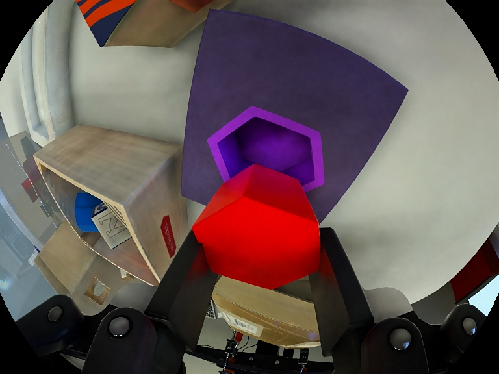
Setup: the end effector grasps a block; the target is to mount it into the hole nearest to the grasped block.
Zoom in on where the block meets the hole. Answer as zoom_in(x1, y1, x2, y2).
zoom_in(130, 60, 390, 320)
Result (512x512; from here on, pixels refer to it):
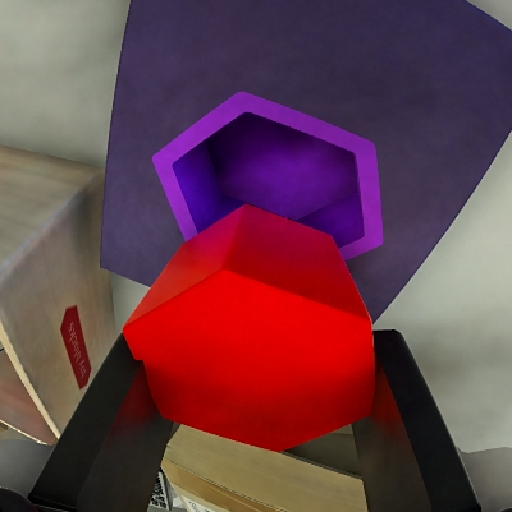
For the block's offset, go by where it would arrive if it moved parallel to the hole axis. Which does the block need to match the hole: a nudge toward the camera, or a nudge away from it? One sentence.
It needs a nudge toward the camera.
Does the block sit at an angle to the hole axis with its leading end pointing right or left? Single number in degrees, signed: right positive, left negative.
-3
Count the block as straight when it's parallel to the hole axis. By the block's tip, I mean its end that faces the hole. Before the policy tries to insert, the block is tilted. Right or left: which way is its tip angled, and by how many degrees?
Left, 3 degrees
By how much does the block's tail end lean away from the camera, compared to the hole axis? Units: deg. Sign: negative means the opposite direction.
-19
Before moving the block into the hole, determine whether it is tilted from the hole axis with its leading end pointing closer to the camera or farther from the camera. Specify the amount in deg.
farther, 19°
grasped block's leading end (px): (263, 273)
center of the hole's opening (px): (270, 199)
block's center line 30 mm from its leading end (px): (258, 343)
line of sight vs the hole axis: 30°
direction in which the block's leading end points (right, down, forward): [0.10, -0.33, 0.94]
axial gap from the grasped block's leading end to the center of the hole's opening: 5.4 mm
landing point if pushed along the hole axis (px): (267, 259)
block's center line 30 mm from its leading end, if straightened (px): (238, 378)
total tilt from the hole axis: 19°
